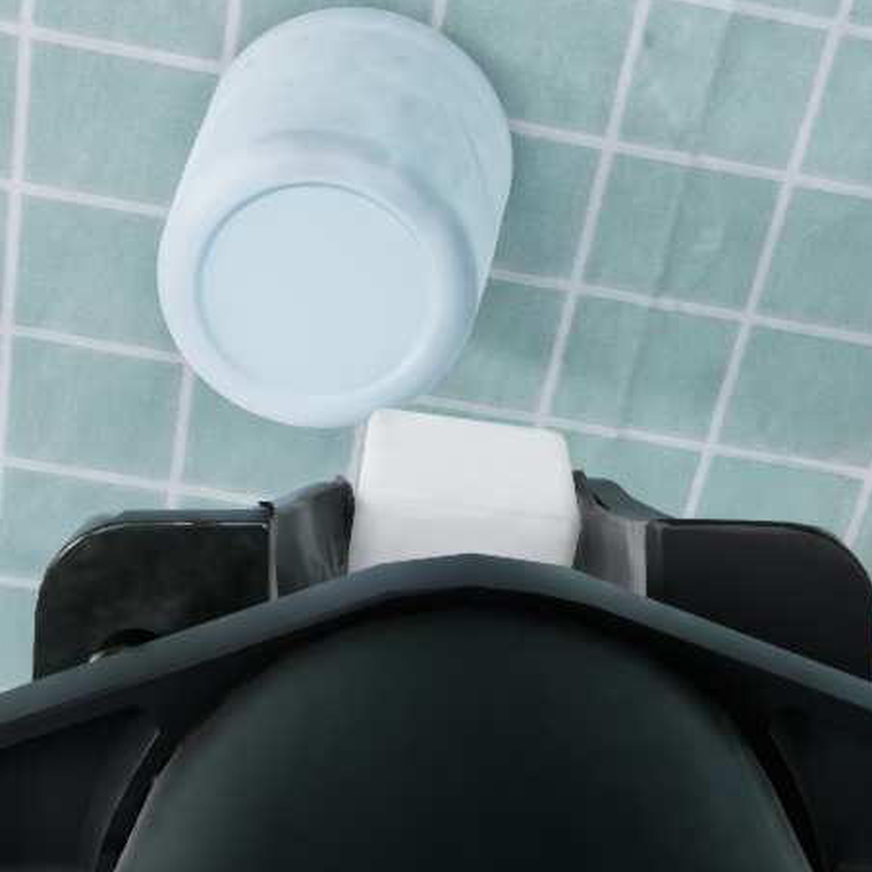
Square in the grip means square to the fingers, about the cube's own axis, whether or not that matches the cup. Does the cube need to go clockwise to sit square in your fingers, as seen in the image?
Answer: No
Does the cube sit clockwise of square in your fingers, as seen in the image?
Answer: Yes
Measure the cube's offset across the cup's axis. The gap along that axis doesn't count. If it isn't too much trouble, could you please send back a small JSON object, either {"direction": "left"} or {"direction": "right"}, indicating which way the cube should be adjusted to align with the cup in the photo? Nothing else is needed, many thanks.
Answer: {"direction": "left"}
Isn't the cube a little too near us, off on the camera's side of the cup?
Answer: No
